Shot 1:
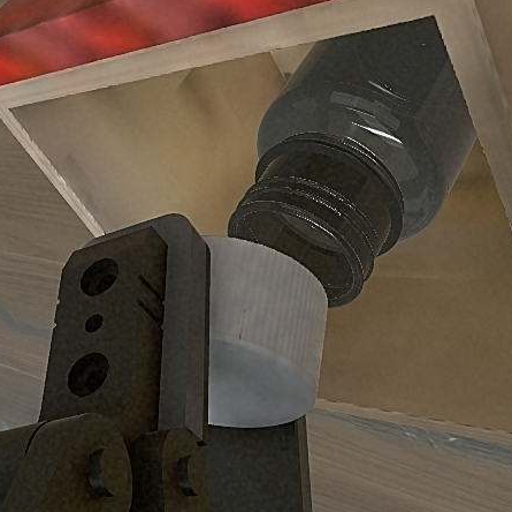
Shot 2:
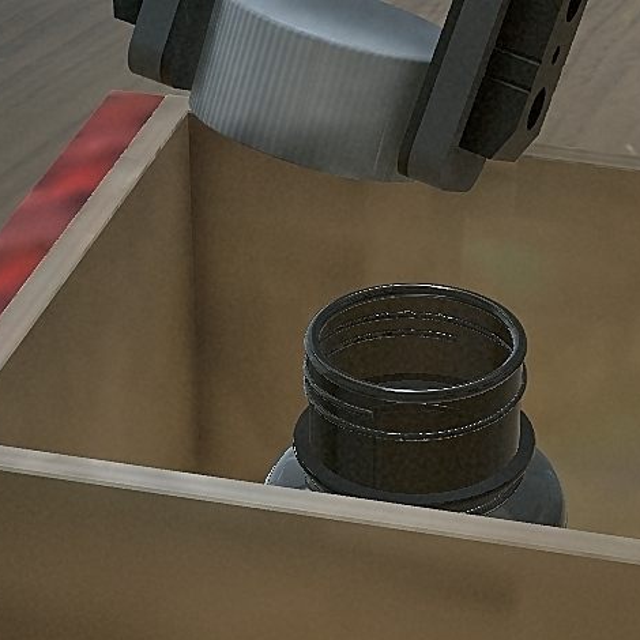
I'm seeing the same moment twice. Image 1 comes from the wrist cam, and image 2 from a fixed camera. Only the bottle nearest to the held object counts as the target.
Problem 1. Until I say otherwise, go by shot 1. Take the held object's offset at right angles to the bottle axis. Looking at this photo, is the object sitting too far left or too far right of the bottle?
It's sitting too far left.

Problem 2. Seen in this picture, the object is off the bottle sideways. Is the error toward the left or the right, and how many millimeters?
Toward the left, 7 mm

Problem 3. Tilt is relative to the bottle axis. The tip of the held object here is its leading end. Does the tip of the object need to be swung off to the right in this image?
Yes.

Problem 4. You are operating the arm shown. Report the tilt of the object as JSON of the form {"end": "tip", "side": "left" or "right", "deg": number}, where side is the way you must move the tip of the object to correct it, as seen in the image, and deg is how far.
{"end": "tip", "side": "right", "deg": 19.0}

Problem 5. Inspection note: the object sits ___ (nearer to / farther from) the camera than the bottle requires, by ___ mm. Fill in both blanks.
Nearer to, 19 mm

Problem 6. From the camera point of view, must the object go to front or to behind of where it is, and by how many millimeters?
To behind, 19 mm
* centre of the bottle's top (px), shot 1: (291, 260)
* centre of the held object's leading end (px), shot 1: (226, 294)
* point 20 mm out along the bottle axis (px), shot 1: (248, 330)
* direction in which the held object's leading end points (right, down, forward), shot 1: [0.18, -0.86, 0.48]
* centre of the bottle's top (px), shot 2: (416, 335)
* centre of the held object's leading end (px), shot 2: (312, 136)
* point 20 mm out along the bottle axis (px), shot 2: (418, 214)
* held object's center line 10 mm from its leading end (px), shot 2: (330, 71)
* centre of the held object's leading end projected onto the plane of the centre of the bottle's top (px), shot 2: (313, 289)
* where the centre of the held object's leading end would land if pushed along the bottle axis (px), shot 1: (288, 197)

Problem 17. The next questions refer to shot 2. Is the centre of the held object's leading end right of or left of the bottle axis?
left

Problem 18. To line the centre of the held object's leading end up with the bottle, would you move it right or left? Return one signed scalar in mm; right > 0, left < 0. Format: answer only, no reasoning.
15
